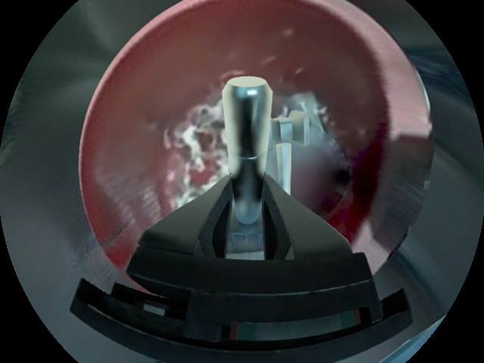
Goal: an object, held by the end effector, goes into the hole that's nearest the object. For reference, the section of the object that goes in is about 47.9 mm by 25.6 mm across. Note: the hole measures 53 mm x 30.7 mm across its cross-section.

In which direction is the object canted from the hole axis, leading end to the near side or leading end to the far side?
near side

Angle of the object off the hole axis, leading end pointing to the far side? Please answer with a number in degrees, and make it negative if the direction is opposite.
-3

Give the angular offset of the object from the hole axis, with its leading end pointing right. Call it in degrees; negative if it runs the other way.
1

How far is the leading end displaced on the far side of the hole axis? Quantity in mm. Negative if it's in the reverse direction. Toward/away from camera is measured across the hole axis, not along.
0

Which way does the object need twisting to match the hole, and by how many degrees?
Counterclockwise, 9°

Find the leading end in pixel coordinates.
x=247, y=232

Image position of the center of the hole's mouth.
x=250, y=238

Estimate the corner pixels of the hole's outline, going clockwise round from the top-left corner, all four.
x=225, y=227, x=271, y=223, x=275, y=249, x=226, y=253

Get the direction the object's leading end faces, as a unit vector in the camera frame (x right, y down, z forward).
[0.02, 0.63, 0.78]

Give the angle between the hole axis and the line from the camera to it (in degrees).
16 degrees

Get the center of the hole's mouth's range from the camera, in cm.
18.8 cm

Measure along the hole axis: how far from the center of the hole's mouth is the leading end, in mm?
Unclear at this size: probably 11 to 31 mm. A closer look would settle it.

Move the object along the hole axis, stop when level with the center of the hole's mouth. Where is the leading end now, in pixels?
x=246, y=238
